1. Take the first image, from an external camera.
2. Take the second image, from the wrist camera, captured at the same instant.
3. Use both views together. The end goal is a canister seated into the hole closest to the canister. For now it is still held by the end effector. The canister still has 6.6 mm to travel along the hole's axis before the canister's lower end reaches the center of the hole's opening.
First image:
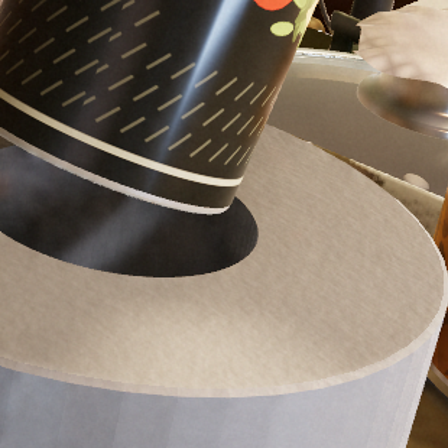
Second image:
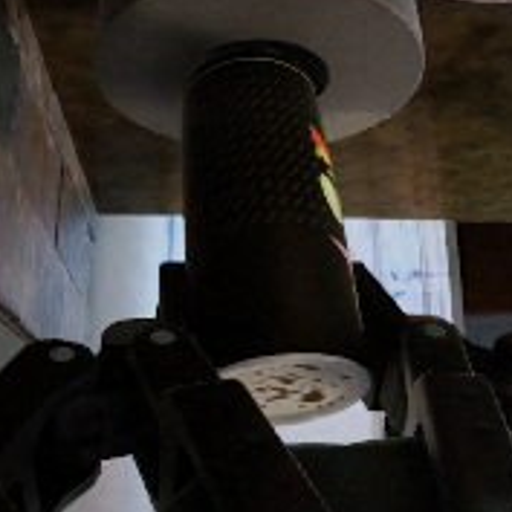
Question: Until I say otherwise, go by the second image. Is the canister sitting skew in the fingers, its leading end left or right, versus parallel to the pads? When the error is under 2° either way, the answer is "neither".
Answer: neither

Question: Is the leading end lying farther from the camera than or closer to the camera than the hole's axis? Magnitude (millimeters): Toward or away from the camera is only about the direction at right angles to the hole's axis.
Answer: 0.3 mm farther

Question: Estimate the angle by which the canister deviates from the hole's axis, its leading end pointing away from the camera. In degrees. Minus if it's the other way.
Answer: 15.9

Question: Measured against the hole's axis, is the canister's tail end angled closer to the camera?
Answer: yes
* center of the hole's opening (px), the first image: (114, 204)
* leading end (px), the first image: (98, 154)
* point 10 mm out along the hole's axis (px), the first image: (127, 140)
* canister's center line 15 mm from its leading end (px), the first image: (139, 55)
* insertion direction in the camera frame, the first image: [-0.24, 0.88, 0.40]
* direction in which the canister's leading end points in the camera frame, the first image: [-0.41, 0.90, 0.17]
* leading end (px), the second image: (247, 99)
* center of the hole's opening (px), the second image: (259, 79)
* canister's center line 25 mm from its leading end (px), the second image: (256, 163)
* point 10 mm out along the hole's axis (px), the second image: (260, 108)
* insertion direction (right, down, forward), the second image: [0.04, -0.95, 0.31]
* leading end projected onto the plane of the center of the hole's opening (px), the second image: (246, 80)
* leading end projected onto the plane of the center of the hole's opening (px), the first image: (90, 196)

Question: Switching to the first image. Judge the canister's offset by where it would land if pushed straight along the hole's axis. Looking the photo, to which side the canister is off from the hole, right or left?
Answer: Left

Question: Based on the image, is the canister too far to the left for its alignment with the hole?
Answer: Yes
